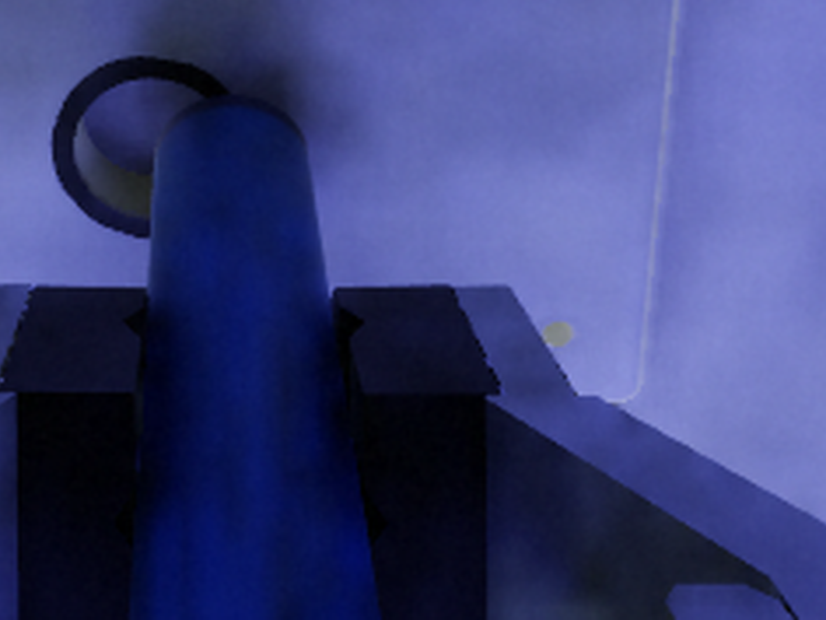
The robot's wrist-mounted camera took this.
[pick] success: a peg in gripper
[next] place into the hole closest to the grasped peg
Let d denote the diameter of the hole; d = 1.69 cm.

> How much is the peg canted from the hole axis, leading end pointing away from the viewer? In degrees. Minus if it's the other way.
-7
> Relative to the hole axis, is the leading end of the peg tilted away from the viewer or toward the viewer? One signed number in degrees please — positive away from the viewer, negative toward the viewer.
-7
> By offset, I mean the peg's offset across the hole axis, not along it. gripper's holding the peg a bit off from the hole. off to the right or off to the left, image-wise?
to the right
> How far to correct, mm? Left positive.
8.5 mm
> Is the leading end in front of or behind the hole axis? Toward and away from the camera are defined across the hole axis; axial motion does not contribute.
In front
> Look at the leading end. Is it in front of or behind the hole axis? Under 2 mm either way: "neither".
neither
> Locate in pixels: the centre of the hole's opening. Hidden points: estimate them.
x=152, y=150
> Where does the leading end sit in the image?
x=231, y=155
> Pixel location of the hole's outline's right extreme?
x=231, y=150
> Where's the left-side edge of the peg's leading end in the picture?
x=154, y=154
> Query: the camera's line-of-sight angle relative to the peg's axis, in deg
41
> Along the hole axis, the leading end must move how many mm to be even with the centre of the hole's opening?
2.8 mm
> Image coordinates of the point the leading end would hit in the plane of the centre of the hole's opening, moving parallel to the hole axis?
x=230, y=140
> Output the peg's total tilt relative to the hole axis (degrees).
7
